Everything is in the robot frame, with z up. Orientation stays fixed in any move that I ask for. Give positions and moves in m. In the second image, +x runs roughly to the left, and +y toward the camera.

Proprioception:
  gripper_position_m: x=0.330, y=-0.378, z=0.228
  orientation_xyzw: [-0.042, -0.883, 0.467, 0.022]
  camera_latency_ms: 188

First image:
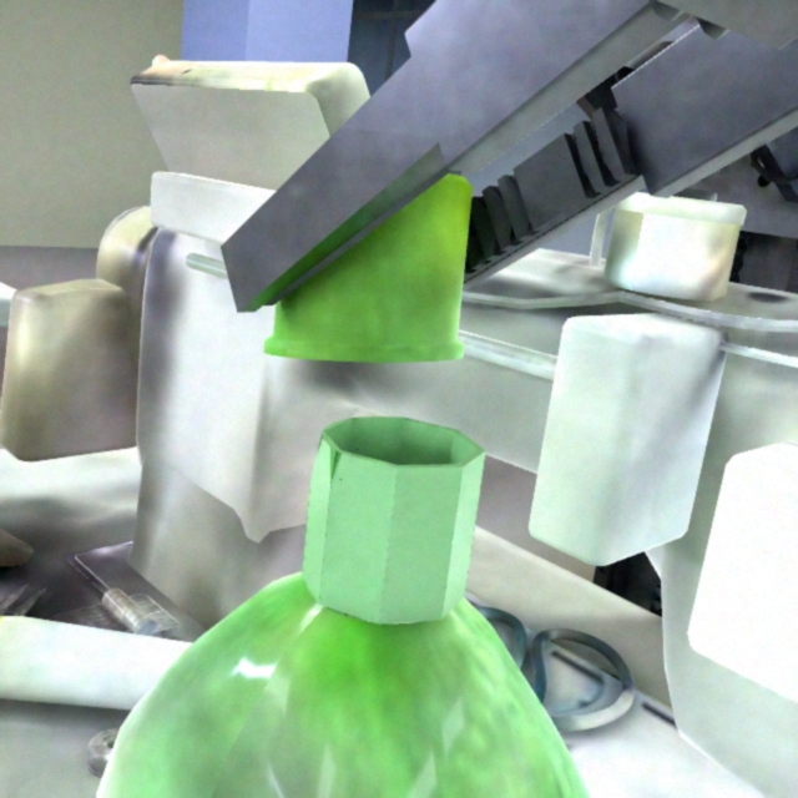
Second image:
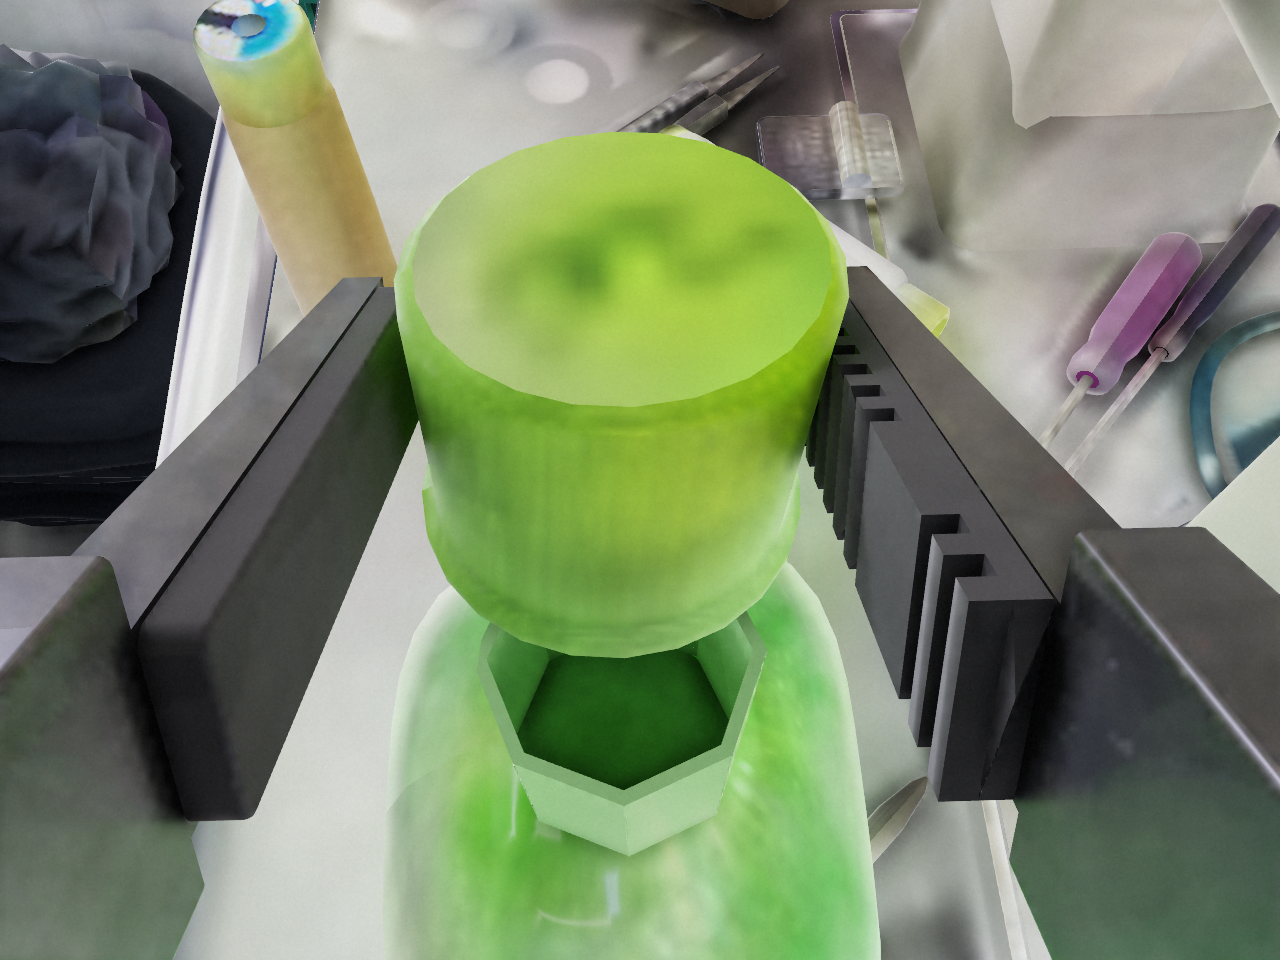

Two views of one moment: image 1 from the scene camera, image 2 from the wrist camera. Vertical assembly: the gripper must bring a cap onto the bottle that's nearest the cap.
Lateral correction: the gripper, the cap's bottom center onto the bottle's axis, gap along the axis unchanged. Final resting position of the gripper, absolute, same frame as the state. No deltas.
x=0.331, y=-0.366, z=0.228
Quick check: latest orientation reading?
[-0.042, -0.883, 0.467, 0.022]
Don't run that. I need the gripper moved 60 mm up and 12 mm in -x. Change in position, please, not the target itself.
x=-0.012, y=0.000, z=0.060
